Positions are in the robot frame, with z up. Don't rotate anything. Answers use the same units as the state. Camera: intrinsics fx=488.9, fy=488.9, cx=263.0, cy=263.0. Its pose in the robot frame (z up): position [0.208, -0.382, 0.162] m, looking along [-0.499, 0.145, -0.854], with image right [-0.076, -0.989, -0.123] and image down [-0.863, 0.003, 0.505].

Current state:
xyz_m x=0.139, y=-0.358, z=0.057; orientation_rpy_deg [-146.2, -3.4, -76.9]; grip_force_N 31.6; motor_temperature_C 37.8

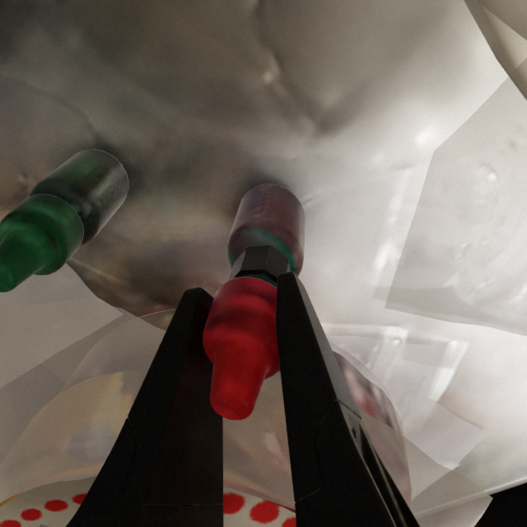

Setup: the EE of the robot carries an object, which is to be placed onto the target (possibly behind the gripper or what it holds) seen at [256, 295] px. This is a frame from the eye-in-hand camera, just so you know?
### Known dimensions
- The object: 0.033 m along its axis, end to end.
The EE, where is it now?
x=0.139, y=-0.358, z=0.057
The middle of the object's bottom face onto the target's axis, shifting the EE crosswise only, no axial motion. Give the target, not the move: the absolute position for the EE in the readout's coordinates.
x=0.140, y=-0.359, z=0.057
